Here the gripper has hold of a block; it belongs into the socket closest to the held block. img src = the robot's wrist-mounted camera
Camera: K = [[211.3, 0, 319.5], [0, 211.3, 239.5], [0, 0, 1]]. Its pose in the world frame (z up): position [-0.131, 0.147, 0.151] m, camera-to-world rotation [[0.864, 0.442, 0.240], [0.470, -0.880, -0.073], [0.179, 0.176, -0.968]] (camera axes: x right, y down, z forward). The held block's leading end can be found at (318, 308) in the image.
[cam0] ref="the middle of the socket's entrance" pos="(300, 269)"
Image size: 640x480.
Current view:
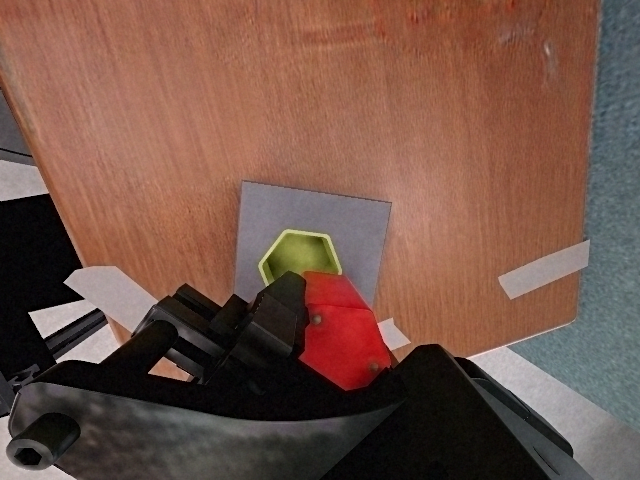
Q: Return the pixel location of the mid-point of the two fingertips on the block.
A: (322, 321)
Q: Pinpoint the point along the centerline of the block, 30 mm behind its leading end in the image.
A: (325, 344)
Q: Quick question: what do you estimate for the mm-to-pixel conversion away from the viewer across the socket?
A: 1.6
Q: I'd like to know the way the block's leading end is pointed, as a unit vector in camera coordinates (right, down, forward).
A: [-0.09, -0.13, 0.99]
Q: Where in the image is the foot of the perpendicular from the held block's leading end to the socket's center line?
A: (303, 279)
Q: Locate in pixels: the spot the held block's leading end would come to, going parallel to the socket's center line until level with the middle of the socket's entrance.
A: (313, 295)
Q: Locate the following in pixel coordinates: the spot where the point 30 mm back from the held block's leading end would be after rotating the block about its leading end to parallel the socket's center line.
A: (332, 347)
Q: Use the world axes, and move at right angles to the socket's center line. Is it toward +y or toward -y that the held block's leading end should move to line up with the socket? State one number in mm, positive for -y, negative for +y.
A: -11
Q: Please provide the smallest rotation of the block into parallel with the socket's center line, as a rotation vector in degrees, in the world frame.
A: [0, 6, 0]
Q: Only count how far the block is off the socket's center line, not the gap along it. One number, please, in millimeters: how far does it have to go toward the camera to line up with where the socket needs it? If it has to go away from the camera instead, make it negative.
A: +18 mm
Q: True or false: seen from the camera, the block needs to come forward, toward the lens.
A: True
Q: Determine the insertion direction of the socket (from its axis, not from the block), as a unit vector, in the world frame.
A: [0.00, 0.00, -1.00]
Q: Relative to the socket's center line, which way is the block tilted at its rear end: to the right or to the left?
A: Left
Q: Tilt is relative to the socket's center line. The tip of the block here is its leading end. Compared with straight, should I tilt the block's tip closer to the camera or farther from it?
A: Closer to the camera.
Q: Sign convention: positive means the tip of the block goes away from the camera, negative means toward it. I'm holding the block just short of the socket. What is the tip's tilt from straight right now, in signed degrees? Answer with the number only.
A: 4
